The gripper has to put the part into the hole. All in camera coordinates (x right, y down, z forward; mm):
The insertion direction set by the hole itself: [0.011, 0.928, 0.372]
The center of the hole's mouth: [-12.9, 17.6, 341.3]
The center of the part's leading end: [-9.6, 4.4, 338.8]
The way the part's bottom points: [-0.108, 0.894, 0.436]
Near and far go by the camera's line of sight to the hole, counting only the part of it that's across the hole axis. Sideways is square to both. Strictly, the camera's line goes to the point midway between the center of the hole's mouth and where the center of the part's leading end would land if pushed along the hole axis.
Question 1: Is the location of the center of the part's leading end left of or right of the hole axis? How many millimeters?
right, 4 mm

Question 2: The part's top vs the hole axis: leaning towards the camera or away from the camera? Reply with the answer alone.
towards

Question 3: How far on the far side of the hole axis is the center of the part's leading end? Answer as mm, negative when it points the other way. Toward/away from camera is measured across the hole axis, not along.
2

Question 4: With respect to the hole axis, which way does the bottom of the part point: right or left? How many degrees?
left, 7 degrees
